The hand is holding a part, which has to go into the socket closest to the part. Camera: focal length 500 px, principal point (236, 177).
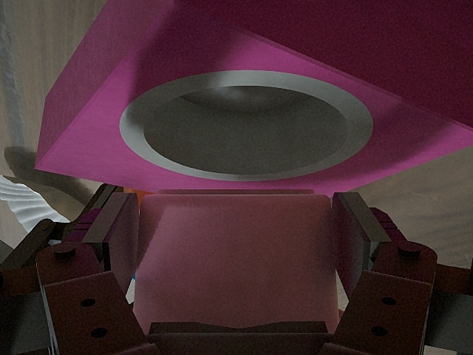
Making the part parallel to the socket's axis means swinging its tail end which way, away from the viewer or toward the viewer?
toward
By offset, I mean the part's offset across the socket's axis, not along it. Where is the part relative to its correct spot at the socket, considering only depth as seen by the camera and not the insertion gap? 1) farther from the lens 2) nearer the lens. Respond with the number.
1
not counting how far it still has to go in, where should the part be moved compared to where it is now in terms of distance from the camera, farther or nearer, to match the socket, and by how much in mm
nearer, 5.4 mm
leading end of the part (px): (235, 189)
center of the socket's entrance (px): (245, 138)
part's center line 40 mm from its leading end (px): (235, 319)
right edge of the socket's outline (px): (347, 138)
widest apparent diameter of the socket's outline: 205 px
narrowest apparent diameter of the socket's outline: 89 px
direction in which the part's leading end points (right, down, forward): [0.00, -1.00, 0.03]
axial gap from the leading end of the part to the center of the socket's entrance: 1.49 cm
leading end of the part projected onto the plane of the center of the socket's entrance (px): (236, 145)
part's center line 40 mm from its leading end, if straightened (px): (235, 323)
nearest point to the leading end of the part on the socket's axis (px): (246, 183)
